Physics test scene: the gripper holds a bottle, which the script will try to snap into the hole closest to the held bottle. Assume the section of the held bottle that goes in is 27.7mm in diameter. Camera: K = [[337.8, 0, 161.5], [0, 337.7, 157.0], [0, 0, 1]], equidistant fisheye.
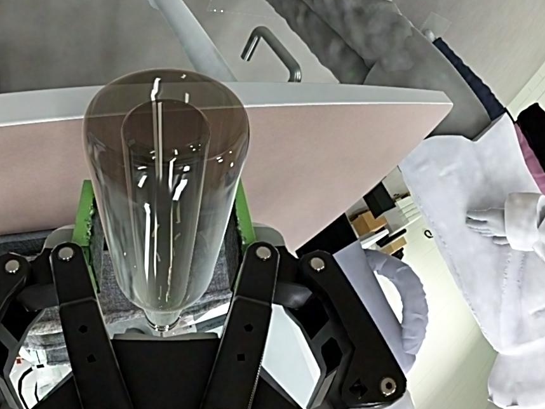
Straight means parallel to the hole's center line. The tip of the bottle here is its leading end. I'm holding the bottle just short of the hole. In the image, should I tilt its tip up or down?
Up

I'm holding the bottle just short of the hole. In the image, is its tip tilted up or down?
Down

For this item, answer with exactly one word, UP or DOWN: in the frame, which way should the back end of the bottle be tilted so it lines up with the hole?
DOWN

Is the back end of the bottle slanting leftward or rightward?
It slants leftward.

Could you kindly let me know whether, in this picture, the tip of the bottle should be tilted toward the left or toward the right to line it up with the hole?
The tip should be tilted toward the left.

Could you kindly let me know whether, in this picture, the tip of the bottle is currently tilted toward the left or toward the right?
The tip is tilted toward the right.

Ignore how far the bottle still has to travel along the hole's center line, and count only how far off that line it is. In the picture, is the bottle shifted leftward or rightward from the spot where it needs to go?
It's shifted leftward.

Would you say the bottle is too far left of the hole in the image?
Yes

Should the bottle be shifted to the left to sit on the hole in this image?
No
